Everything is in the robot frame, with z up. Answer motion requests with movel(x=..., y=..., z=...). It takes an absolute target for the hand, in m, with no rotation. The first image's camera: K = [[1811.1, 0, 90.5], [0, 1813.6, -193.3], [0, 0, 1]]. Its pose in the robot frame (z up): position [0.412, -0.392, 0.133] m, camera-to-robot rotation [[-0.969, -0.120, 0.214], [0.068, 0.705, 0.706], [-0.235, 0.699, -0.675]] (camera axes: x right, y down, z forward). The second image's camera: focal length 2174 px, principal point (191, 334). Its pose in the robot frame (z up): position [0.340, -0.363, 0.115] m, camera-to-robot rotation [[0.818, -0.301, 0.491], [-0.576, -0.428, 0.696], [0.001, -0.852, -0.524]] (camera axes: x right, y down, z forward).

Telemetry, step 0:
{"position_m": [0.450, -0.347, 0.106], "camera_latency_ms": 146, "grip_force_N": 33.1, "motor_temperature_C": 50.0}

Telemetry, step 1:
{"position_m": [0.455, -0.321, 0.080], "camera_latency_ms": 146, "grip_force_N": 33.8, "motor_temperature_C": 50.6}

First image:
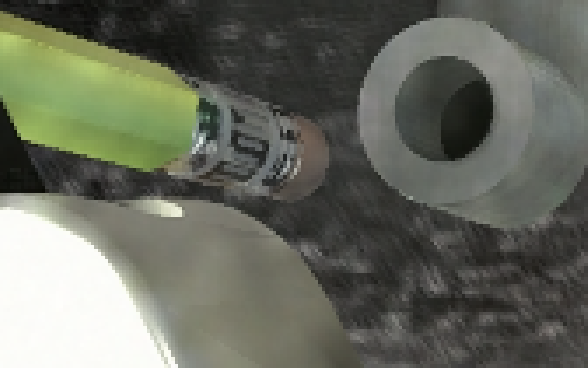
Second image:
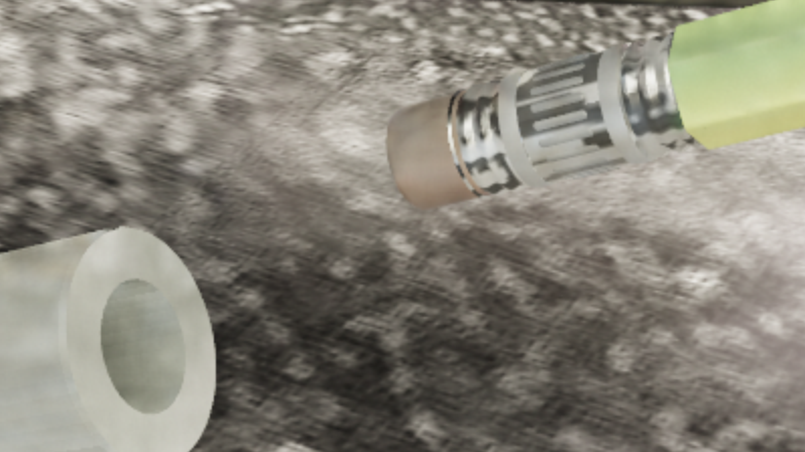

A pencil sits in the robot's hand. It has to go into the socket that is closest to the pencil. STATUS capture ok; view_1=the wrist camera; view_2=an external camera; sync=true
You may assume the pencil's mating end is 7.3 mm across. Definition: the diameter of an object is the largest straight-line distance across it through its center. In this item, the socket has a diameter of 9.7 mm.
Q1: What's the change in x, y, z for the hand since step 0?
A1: [0.005, 0.026, -0.026]

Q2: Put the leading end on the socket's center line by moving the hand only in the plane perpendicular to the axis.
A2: movel(x=0.454, y=-0.326, z=0.073)
